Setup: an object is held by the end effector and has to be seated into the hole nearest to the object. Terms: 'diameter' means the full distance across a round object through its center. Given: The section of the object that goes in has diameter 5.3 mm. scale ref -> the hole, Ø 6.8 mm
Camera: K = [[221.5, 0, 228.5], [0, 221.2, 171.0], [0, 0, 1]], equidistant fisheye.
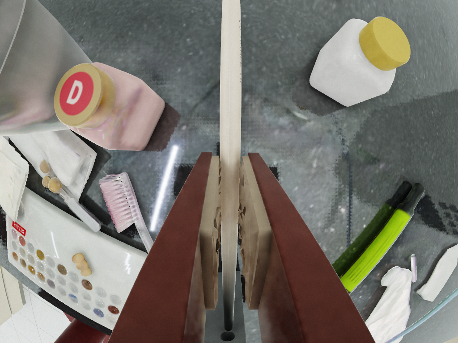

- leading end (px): (228, 329)
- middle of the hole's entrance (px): (227, 336)
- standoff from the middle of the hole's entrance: 0.3 mm
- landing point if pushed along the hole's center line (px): (228, 329)
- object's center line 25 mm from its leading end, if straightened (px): (223, 290)
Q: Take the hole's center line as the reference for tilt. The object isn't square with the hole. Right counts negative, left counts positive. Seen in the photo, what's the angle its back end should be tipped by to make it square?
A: 4.5°
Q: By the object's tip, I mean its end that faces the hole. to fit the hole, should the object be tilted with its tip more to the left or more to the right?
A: right
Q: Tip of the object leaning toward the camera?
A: No
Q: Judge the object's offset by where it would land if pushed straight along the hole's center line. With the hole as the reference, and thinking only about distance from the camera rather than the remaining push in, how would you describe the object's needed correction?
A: Closer to the camera
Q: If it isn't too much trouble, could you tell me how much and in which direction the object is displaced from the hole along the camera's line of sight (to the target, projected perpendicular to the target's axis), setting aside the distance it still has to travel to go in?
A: 4.6 mm away from the camera
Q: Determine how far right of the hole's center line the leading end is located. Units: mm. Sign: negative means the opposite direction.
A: 0.8
